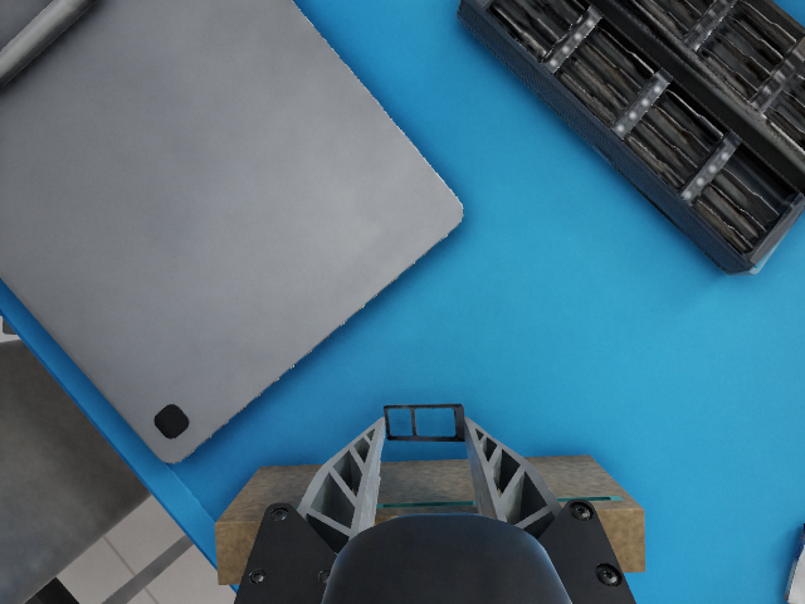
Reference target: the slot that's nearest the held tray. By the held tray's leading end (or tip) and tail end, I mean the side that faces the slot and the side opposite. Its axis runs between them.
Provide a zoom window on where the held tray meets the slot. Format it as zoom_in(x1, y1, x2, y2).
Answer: zoom_in(330, 370, 520, 560)
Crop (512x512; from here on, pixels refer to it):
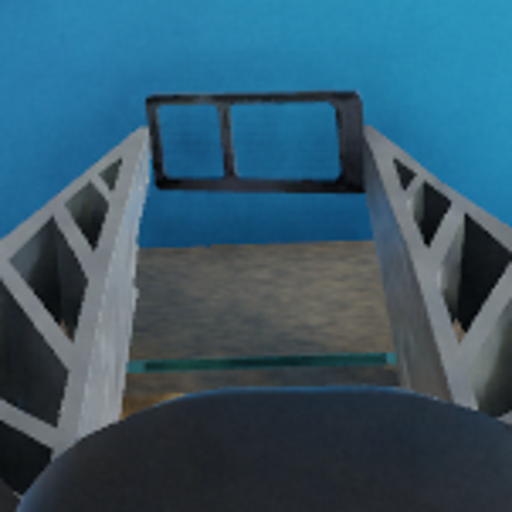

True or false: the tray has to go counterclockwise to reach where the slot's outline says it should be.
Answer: True.

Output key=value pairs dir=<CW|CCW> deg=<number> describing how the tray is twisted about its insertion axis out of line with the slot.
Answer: dir=CW deg=10

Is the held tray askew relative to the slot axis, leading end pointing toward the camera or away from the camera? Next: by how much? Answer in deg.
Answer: away, 1°

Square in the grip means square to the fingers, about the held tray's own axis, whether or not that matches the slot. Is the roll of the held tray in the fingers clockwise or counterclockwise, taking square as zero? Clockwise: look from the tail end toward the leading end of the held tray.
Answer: clockwise

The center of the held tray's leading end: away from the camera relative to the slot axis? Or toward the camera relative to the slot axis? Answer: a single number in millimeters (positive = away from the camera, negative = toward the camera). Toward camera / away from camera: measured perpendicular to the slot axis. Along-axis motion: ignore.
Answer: 13.1
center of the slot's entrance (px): (265, 362)
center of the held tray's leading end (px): (260, 190)
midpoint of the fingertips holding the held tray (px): (254, 140)
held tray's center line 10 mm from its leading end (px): (257, 121)
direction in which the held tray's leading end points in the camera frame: [0.05, 1.00, 0.06]
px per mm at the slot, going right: 7.6
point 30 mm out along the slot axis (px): (255, 139)
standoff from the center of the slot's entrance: 18.6 mm
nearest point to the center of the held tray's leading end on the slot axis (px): (259, 224)
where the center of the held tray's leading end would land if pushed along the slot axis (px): (265, 319)
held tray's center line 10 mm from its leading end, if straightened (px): (257, 121)
